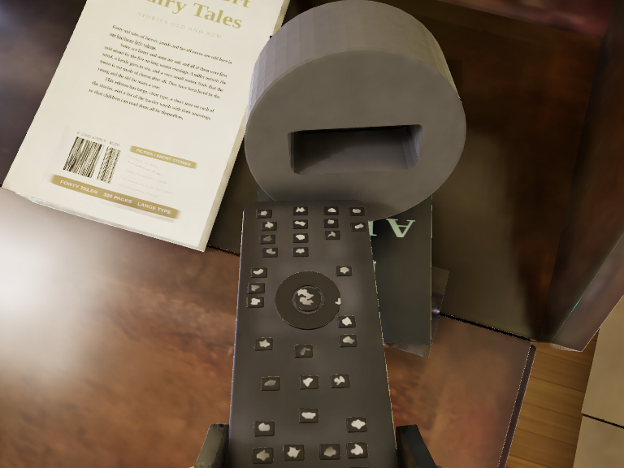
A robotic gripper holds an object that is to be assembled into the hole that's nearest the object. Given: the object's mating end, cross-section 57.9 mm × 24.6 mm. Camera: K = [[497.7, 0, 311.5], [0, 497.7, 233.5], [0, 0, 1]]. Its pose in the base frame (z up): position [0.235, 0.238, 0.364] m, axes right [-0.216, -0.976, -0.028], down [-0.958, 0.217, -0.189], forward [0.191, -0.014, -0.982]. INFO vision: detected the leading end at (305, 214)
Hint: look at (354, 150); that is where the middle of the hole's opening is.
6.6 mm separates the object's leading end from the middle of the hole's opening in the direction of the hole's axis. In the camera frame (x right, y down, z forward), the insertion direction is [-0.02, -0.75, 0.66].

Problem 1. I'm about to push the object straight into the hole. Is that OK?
No. Swing the object's tail end 4° nearer to the camera, pivoting on its leading end. Roll it 3° anticlockwise, as seen from its tail end. Shift the object 25.0 mm to the right and 32.3 mm nearer to the camera. Then slide it straight in.

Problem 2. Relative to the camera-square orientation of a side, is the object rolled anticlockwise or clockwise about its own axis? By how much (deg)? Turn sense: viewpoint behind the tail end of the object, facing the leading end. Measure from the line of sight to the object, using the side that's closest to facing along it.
clockwise, 1°

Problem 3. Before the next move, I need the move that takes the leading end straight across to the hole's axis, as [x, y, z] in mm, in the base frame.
[12.0, -26.6, 28.5]

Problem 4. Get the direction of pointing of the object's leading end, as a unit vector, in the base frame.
[0.89, -0.15, -0.43]

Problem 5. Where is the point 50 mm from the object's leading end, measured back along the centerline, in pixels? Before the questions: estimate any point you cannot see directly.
(307, 304)

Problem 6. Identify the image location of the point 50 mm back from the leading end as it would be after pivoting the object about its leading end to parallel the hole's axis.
(306, 299)

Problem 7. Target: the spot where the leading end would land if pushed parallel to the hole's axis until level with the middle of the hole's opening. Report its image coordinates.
(304, 204)

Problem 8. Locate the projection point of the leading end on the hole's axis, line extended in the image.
(355, 160)
